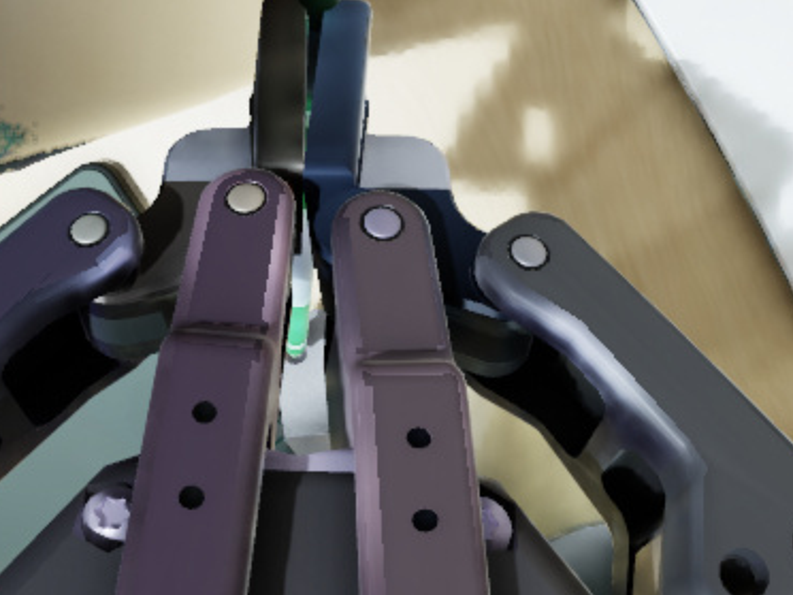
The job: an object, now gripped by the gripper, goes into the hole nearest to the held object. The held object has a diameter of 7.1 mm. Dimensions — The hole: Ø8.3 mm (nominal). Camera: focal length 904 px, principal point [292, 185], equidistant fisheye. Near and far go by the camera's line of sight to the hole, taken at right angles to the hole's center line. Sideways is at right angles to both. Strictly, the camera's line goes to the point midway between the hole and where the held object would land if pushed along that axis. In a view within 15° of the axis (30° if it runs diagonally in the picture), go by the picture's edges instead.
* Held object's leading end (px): [294, 355]
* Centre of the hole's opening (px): [295, 352]
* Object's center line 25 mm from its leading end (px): [296, 331]
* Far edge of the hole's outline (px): [290, 341]
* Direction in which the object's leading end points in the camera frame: [-0.02, 0.47, 0.88]
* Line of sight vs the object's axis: 17°
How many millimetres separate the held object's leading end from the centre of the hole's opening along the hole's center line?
Hard to tell from this far: probably 0 to 31 mm. A closer look would help.
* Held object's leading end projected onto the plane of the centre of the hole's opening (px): [295, 357]
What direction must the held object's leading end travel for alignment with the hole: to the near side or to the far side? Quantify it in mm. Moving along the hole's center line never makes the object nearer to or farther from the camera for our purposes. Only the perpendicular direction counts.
1.7 mm to the far side
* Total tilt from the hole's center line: 8°
